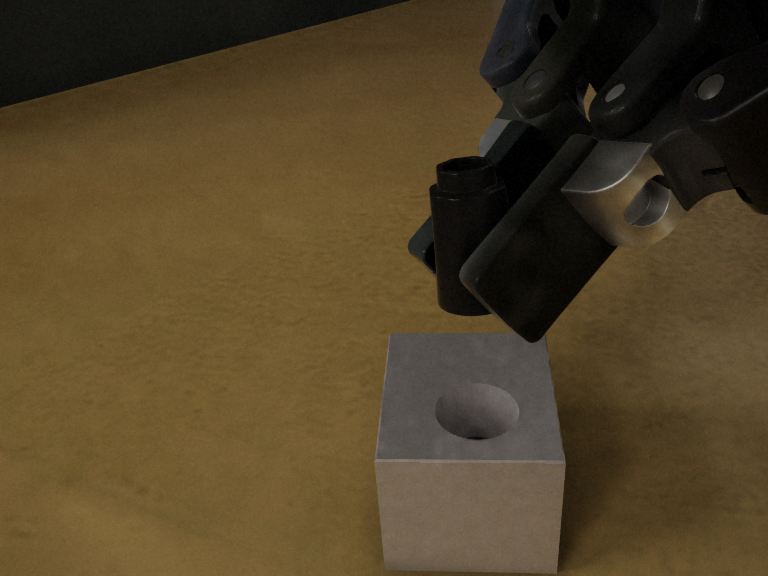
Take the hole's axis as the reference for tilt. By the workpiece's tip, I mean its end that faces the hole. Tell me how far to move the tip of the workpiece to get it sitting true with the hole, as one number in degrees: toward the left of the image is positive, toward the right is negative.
5°

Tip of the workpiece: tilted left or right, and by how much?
Right by 5°

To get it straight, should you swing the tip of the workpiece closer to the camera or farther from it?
farther

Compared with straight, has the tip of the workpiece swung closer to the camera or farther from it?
closer

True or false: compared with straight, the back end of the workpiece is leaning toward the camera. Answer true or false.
false
